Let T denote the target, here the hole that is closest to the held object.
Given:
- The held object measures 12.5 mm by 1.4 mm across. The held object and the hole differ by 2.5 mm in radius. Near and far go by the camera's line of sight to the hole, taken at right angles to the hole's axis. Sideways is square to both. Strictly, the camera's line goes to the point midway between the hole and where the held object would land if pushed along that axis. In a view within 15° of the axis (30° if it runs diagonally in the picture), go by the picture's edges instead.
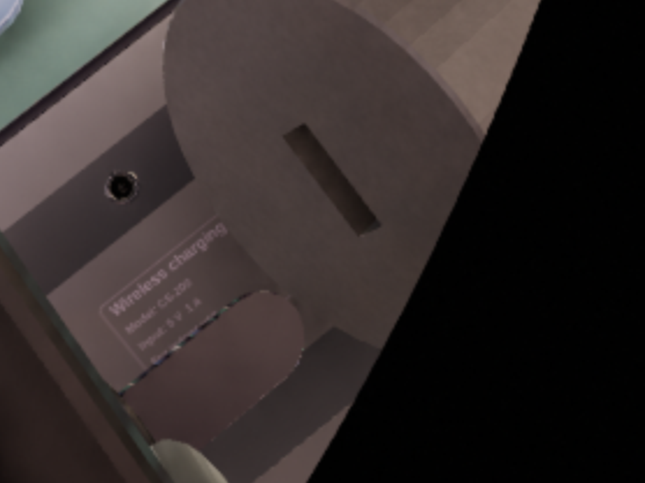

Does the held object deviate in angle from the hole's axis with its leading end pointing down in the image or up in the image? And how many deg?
down, 4°
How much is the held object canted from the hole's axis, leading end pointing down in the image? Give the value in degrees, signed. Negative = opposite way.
4
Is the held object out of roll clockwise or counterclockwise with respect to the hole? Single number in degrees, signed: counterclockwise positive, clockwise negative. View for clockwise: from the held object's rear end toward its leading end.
-8
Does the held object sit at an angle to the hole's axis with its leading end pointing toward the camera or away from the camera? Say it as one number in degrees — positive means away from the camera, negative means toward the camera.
-5
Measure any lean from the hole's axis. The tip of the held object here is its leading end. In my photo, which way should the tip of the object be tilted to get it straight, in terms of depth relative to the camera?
Away from the camera
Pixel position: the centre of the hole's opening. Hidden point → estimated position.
[332, 181]
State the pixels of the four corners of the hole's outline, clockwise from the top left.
[281, 136], [304, 122], [382, 226], [358, 237]
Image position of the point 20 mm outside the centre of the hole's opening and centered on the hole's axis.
[236, 268]
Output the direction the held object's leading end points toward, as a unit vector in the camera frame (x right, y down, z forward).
[0.70, -0.60, 0.39]
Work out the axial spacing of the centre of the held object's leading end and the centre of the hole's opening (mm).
16.3 mm
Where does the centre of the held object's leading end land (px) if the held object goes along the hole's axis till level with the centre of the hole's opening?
[369, 239]
